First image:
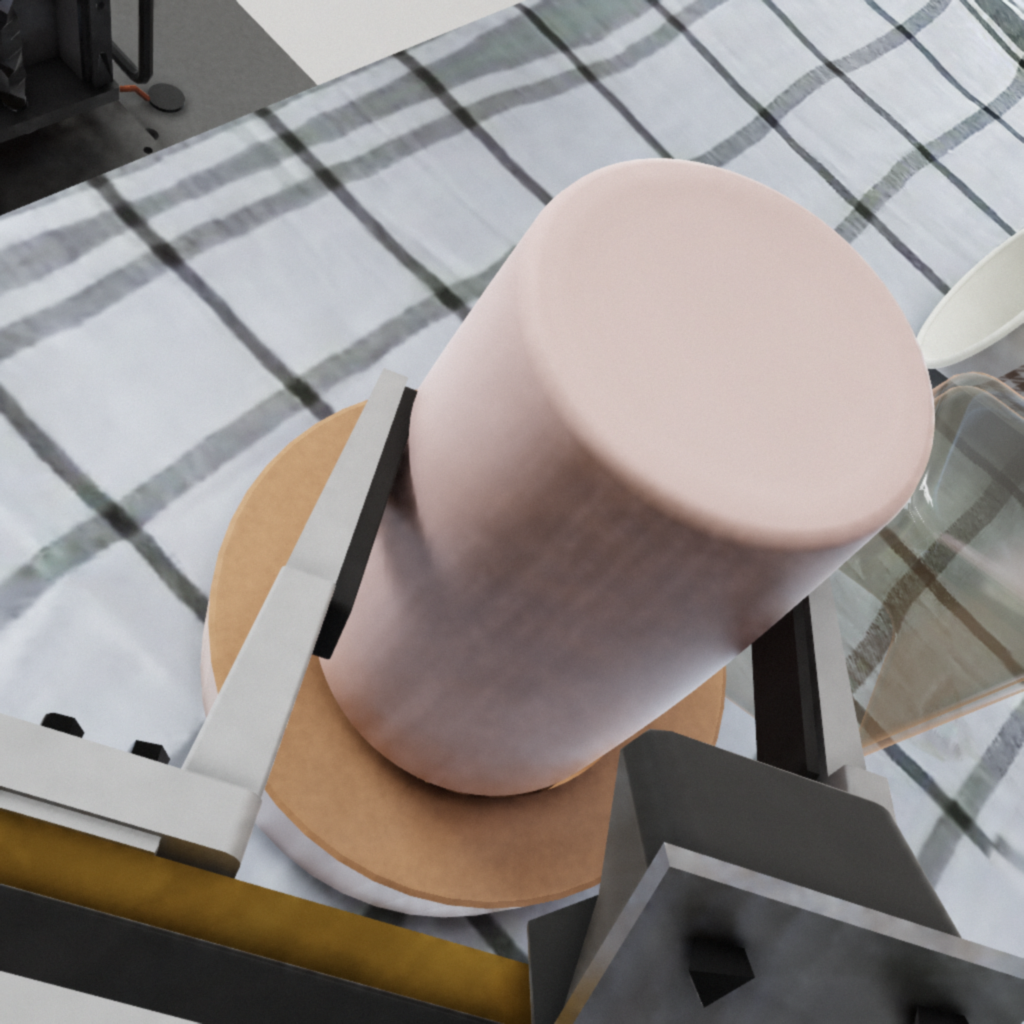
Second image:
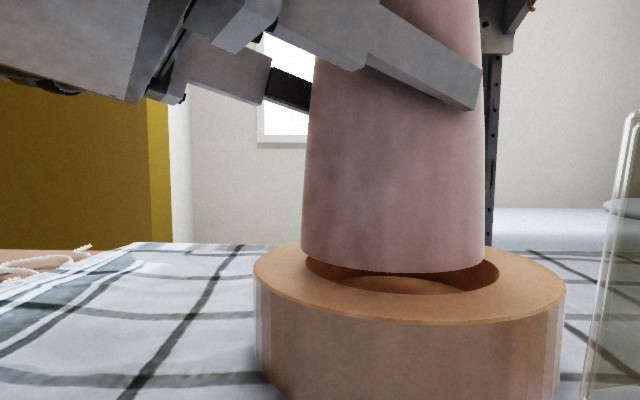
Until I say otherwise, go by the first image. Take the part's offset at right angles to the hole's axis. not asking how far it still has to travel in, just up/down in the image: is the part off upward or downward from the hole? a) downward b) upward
a
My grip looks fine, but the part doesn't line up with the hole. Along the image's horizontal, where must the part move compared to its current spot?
To the right of it.
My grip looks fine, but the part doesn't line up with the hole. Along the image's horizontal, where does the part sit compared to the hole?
To the left of it.
